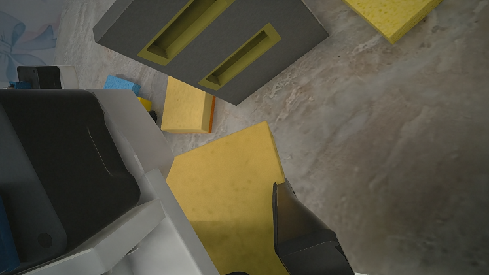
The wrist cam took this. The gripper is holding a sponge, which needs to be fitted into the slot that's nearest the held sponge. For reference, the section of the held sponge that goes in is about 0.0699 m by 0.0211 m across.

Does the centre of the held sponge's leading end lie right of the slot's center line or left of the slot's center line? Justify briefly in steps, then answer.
Leading end at (219, 146), slot at (186, 26)
Gap along the axis ≈ 102.7 mm
Pushed straight in, it lands at (178, 31)
Its miss has a component of 9.8 px left
Scale that way ≈ 1.33 px/mm
Offset = 9.8 / 1.33 = 7.4 mm
Answer: Left
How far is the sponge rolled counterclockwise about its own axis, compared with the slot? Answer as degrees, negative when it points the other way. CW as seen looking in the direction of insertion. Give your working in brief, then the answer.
Across its leading end, its midline runs from (171, 165) to (270, 125)
Matched to the slot, that would run from (181, 168) to (263, 120)
So it's rolled about 16° clockwise
Answer: -16
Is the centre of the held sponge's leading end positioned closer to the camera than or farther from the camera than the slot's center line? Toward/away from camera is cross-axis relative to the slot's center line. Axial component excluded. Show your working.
Leading end at (219, 146), slot at (186, 26)
Gap along the axis ≈ 102.7 mm
Pushed straight in, it lands at (178, 31)
Its miss has a component of 2.4 px farther from the camera
Scale that way ≈ 1.04 px/mm
Offset = 2.4 / 1.04 = 2.3 mm
Answer: Farther
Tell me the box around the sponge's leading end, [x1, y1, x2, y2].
[166, 119, 270, 167]
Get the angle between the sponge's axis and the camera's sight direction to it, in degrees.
65 degrees
